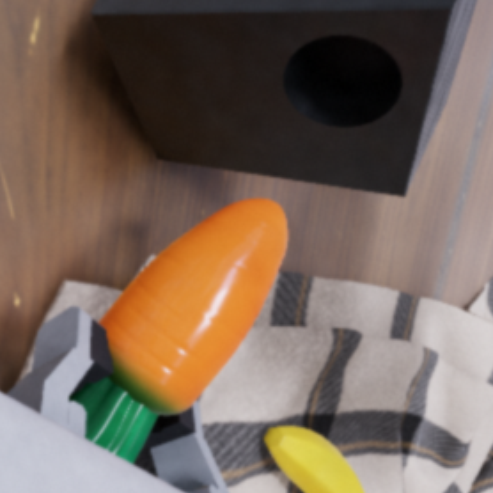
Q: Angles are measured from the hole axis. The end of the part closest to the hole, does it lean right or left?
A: It leans right.

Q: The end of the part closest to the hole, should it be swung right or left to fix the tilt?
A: It should be swung left.

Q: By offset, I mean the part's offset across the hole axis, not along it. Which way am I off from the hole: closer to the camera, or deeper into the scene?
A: Deeper into the scene.

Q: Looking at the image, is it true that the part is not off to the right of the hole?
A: Yes

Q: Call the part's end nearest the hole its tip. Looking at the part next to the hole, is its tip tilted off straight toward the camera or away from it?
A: Its tip is tilted off toward the camera.
